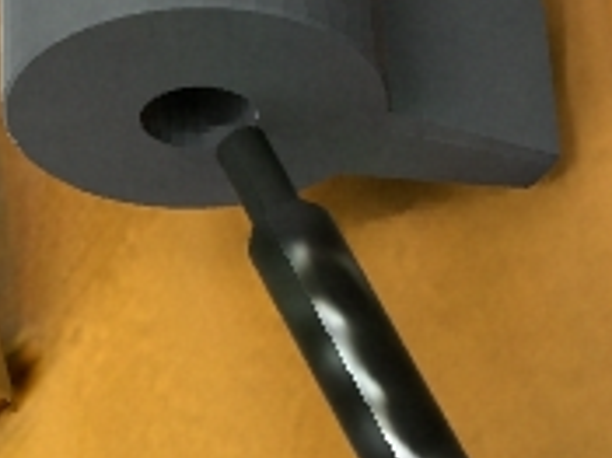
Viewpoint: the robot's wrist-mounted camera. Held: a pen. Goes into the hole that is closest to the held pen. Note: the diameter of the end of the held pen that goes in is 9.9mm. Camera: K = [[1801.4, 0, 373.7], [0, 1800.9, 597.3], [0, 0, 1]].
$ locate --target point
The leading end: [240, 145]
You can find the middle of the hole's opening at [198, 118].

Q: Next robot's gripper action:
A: Swing the pen's back end 21 degrees to the left and 8 degrees away from the viewer, pivoting on its leading end. Move the pen 4.4 mm to the left. Then push it straight in.
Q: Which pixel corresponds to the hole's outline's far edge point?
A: [201, 148]
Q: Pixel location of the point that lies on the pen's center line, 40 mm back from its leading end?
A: [400, 438]
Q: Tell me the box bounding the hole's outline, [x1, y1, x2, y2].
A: [139, 86, 257, 148]
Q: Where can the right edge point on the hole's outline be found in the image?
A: [257, 116]
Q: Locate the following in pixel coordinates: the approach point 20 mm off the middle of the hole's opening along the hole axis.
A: [207, 284]
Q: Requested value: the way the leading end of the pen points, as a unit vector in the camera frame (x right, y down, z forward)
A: [-0.44, -0.83, 0.34]
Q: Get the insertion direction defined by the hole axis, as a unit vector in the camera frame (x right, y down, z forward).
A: [-0.07, -0.96, 0.27]
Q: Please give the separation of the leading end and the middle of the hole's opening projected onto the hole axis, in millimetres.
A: 3.7 mm
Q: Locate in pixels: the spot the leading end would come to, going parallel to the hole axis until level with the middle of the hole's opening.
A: [238, 115]
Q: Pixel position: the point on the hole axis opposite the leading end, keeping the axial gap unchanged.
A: [200, 148]
